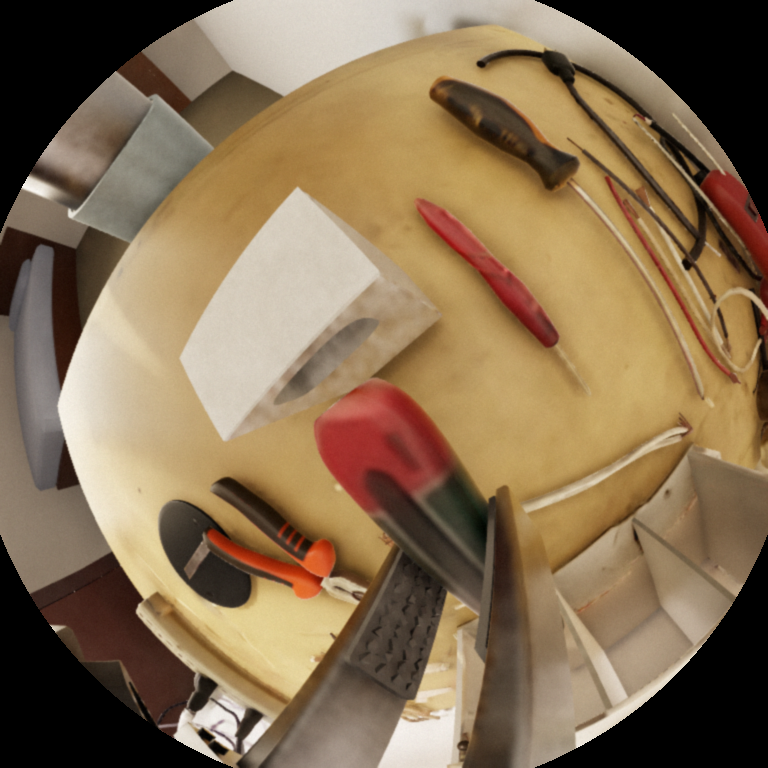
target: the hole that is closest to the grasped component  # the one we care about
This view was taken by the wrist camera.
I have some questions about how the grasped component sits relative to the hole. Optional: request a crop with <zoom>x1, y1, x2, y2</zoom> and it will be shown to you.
<zoom>180, 270, 640, 730</zoom>
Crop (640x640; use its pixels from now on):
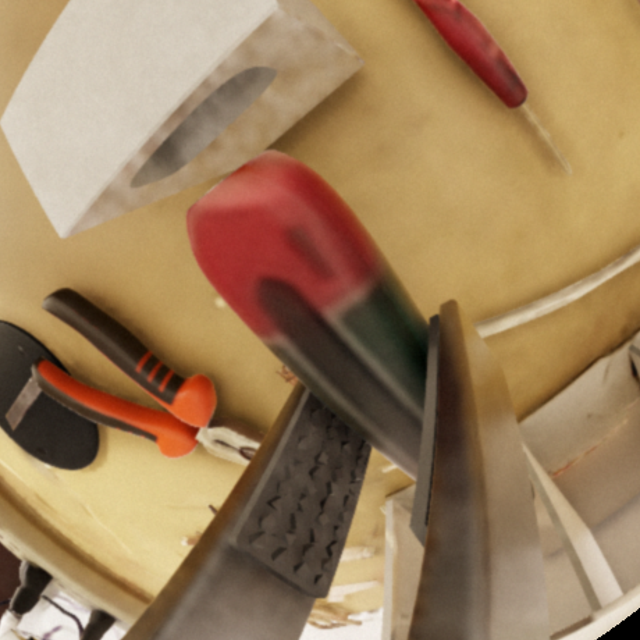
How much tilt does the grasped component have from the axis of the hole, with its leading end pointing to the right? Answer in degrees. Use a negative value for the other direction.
0
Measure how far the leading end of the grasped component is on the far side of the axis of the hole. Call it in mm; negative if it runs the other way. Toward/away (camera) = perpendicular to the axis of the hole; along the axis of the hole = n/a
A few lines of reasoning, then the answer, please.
Leading end at (226, 179), hole at (202, 130)
Gap along the axis ≈ 9.5 mm
Pushed straight in, it lands at (197, 139)
Its miss has a component of 4.4 px further from the camera
Scale that way ≈ 1.36 px/mm
Offset = 4.4 / 1.36 = 3.2 mm
Final answer: 3.2
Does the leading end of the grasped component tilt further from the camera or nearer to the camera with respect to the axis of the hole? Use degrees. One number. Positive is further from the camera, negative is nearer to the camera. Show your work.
If it were straight, the grasped component would be seen about 82° from end-on
It's seen about 87° from end-on
Its rear end leans 87 - 82 = 5° further from the camera, so its leading end points nearer to the camera
Final answer: -5
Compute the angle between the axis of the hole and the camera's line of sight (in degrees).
75°
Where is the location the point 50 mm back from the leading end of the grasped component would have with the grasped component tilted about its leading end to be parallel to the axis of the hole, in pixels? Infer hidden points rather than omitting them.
(381, 373)
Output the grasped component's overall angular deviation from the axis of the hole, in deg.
5°
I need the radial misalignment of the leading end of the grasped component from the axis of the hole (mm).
3.7 mm
